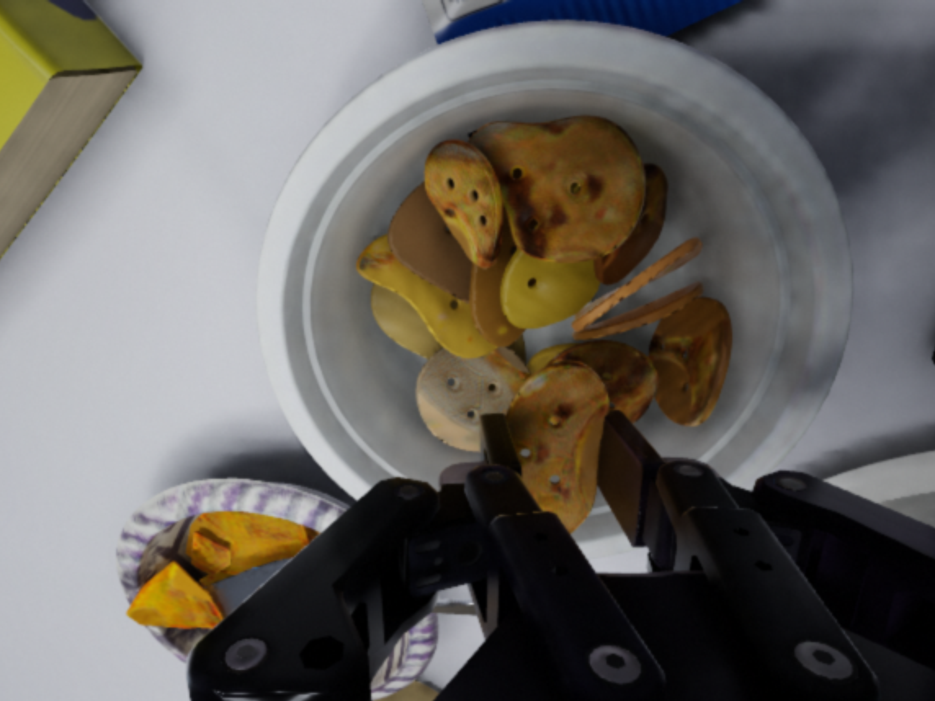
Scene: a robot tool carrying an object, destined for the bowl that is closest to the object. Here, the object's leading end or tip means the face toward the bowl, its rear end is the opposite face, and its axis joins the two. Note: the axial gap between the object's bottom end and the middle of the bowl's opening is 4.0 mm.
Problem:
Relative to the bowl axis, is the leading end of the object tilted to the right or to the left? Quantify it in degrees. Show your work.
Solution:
Leading end at (547, 452)
10 mm back along its center line: (551, 469)
If it were straight, that would be at (548, 474)
The difference has a component of 2.5 px to the right
At about 3.71 px/mm, that's 2.5 / 3.71 = 0.7 mm
Its rear end leans asin(0.7 / 10) = 4° that way, so its leading end points to the left
Answer: 4 degrees left
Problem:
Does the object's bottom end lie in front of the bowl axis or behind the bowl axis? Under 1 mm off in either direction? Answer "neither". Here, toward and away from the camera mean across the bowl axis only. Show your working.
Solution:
Leading end at (547, 452), bowl at (530, 359)
Gap along the axis ≈ 4.0 mm
Pushed straight in, it lands at (547, 444)
Its miss has a component of 85.0 px away from the viewer
Scale that way ≈ 3.0 px/mm
Offset = 85.0 / 3.0 = 28.3 mm
Answer: Behind
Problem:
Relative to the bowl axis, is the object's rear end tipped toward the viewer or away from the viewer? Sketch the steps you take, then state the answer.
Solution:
If it were straight, the object would be seen about 36° from end-on
It's seen about 28° from end-on
Its rear end leans 36 - 28 = 8° toward the viewer, so its leading end points away from the viewer
Answer: Toward
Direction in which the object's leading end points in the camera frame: [0.09, -0.37, 0.93]
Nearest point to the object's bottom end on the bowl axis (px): (530, 366)
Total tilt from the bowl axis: 9 degrees
